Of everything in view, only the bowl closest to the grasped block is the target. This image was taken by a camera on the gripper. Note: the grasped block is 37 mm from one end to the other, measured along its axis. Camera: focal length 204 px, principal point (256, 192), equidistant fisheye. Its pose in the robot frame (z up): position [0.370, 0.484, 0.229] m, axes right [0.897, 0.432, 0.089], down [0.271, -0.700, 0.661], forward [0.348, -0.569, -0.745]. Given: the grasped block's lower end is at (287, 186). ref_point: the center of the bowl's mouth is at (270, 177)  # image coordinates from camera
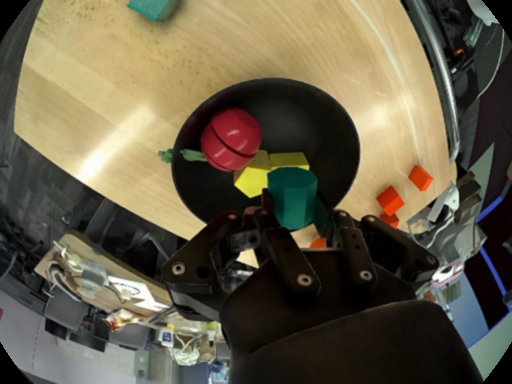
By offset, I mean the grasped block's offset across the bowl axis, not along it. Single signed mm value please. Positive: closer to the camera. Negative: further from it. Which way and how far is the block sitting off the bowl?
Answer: -9.9

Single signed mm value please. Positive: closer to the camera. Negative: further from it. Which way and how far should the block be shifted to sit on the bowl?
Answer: 9.9

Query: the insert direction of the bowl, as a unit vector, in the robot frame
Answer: [0.00, 0.00, -1.00]

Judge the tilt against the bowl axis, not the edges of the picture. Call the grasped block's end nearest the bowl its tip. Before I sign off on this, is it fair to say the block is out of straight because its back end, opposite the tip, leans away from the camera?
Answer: No

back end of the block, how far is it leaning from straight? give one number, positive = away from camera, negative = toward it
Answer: -13°

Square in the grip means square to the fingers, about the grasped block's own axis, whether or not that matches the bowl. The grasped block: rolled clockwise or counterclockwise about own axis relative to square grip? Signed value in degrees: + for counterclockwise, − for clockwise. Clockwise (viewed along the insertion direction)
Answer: +5

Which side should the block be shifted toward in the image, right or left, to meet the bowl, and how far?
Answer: Left, 12.3 mm

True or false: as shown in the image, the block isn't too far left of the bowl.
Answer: True

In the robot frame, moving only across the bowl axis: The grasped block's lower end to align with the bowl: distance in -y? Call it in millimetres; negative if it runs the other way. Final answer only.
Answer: +0.9

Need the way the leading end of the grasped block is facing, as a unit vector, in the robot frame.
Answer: [0.16, -0.15, -0.97]

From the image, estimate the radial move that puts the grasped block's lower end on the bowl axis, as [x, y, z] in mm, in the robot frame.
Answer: [-15.8, -0.9, 0.0]

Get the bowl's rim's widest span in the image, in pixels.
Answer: 184 px

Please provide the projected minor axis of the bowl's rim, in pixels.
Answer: 151 px

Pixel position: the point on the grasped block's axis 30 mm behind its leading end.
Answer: (293, 204)

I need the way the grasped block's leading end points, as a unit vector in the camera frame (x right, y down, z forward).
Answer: [-0.01, -0.49, 0.87]

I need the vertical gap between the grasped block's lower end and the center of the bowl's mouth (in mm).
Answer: 5.3 mm

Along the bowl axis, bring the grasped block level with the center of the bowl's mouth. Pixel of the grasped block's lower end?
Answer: (286, 182)
